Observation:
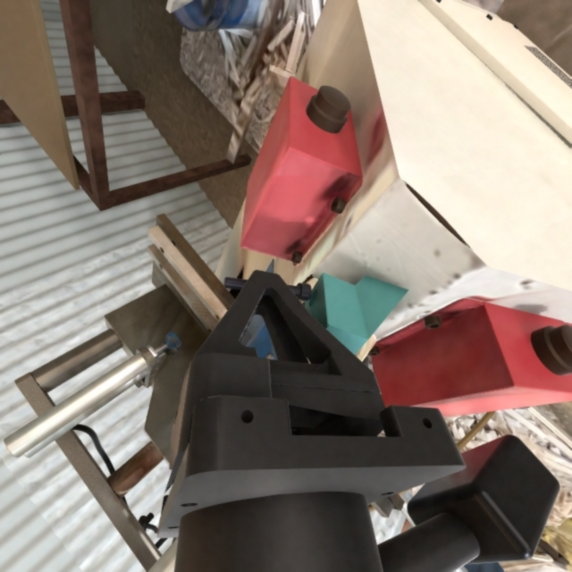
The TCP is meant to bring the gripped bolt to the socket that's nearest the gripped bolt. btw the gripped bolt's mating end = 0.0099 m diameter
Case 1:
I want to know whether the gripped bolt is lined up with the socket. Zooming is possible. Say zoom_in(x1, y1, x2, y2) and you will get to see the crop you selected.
zoom_in(240, 240, 340, 340)
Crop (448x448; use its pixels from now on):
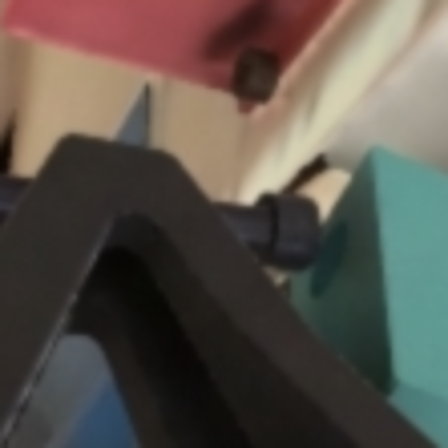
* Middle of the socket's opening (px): (328, 259)
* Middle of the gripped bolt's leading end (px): (305, 234)
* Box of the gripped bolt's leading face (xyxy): [288, 195, 323, 273]
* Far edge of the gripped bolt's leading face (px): (289, 230)
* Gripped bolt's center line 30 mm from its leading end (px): (80, 207)
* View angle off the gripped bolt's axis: 64°
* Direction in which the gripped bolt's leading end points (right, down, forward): [0.93, 0.12, 0.36]
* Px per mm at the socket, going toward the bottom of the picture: 7.8
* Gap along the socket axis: 3.7 mm
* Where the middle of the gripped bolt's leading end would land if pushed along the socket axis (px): (331, 244)
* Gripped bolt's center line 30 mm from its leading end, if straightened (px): (87, 148)
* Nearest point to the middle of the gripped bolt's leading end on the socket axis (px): (302, 248)
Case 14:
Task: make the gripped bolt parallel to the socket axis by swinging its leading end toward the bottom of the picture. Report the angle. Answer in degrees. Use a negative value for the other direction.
13
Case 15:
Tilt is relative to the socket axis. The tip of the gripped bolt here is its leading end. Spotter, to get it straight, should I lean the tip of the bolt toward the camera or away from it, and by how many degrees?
Toward the camera, 11°
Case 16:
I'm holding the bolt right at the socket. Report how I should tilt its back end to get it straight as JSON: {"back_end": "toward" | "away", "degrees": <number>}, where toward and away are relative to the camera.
{"back_end": "away", "degrees": 11}
